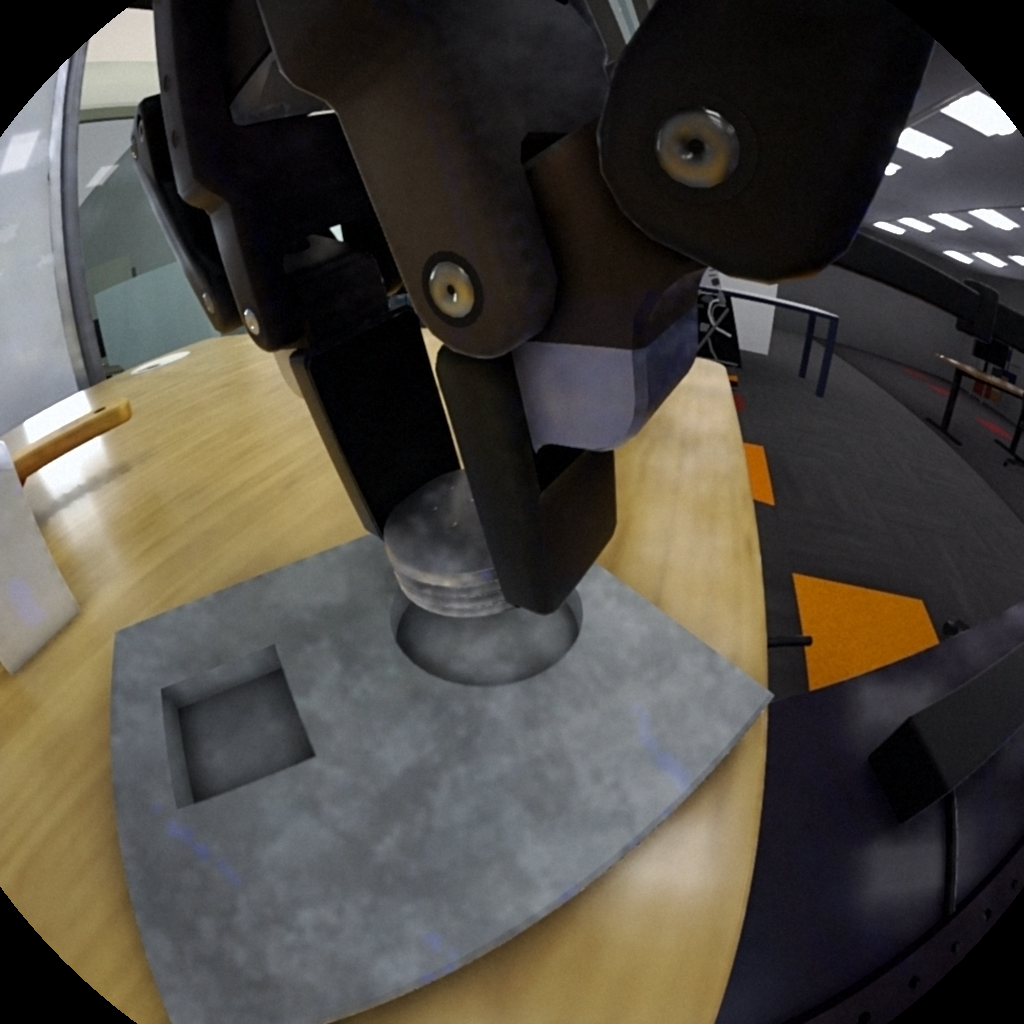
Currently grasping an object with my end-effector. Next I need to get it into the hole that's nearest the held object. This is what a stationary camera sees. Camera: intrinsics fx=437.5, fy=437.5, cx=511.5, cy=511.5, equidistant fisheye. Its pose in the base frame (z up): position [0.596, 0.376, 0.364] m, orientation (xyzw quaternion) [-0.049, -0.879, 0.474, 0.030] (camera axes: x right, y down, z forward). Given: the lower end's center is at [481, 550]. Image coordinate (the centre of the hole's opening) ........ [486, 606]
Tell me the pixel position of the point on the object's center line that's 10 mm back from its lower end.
[471, 503]
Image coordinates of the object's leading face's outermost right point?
[569, 537]
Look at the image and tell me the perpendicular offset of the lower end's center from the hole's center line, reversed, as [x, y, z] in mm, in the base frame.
[-0.3, 1.9, 0.0]
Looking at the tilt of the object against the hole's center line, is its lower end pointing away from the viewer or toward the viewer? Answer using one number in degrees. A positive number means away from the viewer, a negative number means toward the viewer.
1.4
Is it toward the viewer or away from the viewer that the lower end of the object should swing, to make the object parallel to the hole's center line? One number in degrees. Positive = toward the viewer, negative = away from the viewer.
1.4
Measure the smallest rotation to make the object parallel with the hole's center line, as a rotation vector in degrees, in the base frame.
[1, -8, 0]
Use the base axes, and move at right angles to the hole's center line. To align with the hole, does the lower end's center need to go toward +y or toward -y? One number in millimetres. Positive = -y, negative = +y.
-2
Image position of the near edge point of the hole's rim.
[490, 686]
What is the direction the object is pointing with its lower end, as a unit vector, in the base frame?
[-0.14, -0.02, -0.99]
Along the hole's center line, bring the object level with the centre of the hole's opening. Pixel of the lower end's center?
[483, 599]
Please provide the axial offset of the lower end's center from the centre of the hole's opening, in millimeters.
12 mm
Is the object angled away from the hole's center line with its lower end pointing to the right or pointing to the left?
right
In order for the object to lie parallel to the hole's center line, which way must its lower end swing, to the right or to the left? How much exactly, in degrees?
left, 7.8°
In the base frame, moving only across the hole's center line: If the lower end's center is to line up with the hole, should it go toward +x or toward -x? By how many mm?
0 mm
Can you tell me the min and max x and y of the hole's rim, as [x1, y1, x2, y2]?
[389, 547, 582, 685]
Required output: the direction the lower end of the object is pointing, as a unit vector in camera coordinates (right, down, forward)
[0.13, 0.81, 0.57]
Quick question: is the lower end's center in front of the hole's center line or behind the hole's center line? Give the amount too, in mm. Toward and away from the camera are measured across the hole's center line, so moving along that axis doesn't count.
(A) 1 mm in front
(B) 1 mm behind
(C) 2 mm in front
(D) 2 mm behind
D
